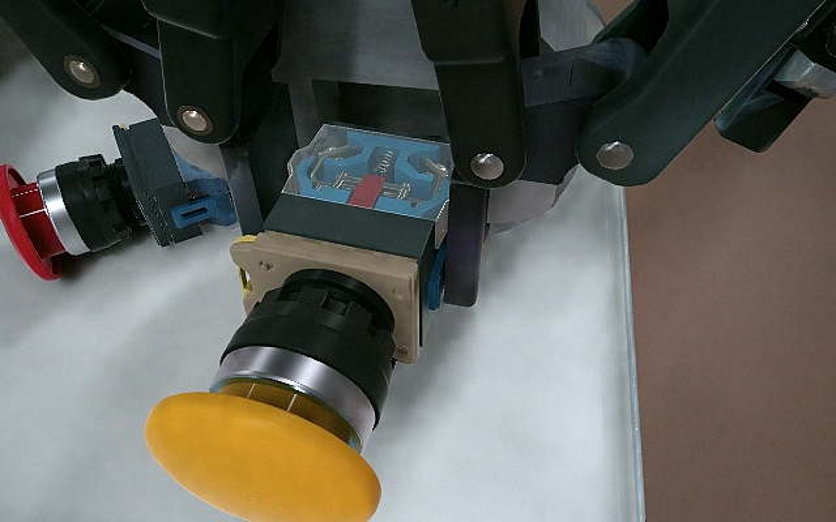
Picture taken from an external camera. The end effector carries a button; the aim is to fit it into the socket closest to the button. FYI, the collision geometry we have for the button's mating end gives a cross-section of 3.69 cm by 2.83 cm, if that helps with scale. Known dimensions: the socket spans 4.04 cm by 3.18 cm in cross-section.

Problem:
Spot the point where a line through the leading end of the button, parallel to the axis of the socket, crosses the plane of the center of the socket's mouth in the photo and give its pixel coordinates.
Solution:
[404, 148]
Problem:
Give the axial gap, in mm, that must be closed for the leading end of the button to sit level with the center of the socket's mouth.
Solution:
9.3 mm
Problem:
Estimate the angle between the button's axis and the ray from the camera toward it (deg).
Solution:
43
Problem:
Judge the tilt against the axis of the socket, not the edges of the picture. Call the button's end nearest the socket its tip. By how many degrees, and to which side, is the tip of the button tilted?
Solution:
8° to the right
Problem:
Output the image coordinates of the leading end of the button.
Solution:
[398, 177]
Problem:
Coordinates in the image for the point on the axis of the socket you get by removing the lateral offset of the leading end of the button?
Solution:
[396, 167]
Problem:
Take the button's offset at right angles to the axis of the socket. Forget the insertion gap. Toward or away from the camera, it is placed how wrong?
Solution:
Too far away from the camera
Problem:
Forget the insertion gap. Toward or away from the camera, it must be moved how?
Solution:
Toward the camera
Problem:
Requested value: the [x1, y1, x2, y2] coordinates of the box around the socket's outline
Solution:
[311, 78, 492, 191]
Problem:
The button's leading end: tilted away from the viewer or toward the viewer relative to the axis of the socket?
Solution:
Away
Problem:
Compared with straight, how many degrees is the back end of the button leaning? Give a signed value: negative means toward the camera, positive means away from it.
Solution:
-7°
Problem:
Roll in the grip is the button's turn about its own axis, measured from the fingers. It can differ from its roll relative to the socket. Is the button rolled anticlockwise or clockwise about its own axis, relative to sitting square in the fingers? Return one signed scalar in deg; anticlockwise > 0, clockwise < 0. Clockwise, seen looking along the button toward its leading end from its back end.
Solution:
1
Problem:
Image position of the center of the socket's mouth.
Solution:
[403, 139]
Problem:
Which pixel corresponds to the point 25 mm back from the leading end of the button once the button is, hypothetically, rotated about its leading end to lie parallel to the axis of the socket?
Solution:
[378, 263]
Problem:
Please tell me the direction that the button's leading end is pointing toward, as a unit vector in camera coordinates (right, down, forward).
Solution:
[0.27, -0.71, 0.65]
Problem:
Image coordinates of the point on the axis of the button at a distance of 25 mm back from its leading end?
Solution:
[364, 251]
